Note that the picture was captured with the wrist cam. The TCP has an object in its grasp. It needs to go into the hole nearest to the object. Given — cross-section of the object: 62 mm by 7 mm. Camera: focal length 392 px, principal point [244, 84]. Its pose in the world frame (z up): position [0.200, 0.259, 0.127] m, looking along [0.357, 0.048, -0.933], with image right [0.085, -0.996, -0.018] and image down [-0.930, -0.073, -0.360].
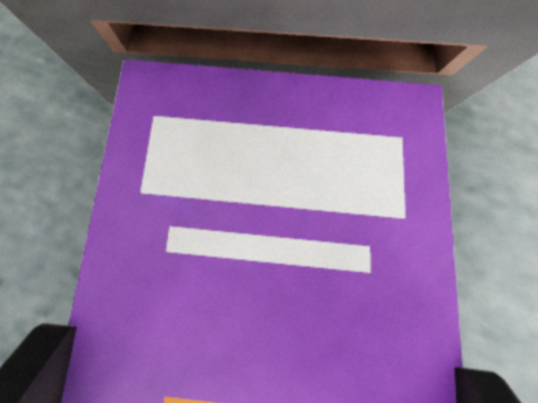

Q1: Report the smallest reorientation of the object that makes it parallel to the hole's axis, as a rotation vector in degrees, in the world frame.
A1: [0, 2, 0]

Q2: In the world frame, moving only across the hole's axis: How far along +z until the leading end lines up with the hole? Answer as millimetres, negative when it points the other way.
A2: 2

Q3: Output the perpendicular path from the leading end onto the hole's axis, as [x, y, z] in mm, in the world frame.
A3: [0.0, -0.1, 1.7]

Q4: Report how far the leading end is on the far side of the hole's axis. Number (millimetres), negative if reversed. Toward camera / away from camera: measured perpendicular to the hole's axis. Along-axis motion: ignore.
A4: 2

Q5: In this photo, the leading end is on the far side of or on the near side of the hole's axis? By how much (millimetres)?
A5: Far side, 2 mm

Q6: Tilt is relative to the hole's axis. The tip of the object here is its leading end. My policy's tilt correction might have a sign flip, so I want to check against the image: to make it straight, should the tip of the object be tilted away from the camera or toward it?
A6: The tip should be tilted away from the camera.

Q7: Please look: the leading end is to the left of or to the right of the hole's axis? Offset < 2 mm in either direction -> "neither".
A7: neither

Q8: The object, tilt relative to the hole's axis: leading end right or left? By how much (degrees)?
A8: Right, 1°

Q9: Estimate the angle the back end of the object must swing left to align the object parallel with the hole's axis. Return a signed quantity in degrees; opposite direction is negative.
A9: -1
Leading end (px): [278, 77]
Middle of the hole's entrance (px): [281, 49]
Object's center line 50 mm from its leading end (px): [258, 367]
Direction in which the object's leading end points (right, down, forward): [0.09, -0.94, 0.32]
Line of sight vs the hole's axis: 64°
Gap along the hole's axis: 6 mm
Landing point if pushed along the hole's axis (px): [280, 52]
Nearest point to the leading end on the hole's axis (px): [279, 74]
